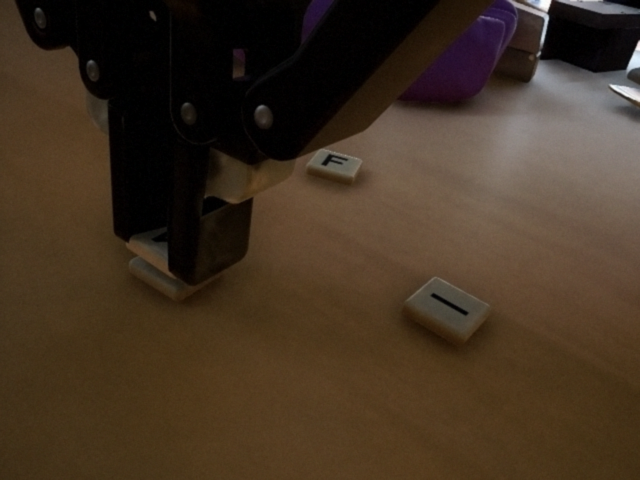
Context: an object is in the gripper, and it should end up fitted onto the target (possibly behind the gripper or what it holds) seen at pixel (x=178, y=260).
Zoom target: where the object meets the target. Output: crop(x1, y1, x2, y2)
crop(80, 130, 270, 320)
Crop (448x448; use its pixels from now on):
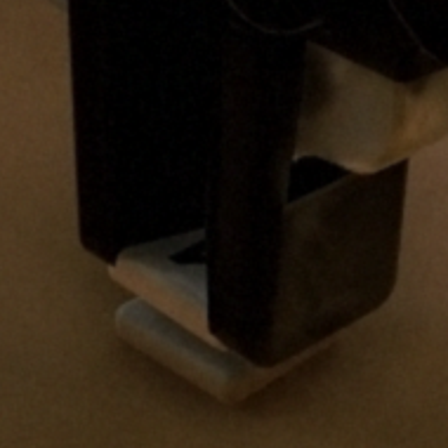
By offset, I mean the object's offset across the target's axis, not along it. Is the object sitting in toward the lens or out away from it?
in
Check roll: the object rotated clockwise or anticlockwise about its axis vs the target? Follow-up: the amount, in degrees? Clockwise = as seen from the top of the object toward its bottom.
2 degrees clockwise
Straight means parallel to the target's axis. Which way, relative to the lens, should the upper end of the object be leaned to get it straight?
Toward the lens
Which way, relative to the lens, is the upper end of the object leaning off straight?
Away from the lens
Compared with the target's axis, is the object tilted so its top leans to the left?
no
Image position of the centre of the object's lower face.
(226, 295)
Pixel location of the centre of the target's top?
(232, 308)
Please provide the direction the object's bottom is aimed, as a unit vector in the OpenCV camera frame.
[-0.27, 0.88, 0.39]
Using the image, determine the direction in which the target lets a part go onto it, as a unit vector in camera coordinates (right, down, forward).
[-0.15, 0.83, 0.54]
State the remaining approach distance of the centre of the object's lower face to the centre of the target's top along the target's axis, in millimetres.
4.2 mm
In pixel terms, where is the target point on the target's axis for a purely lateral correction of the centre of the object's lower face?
(233, 277)
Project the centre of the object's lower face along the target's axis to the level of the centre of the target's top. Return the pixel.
(226, 326)
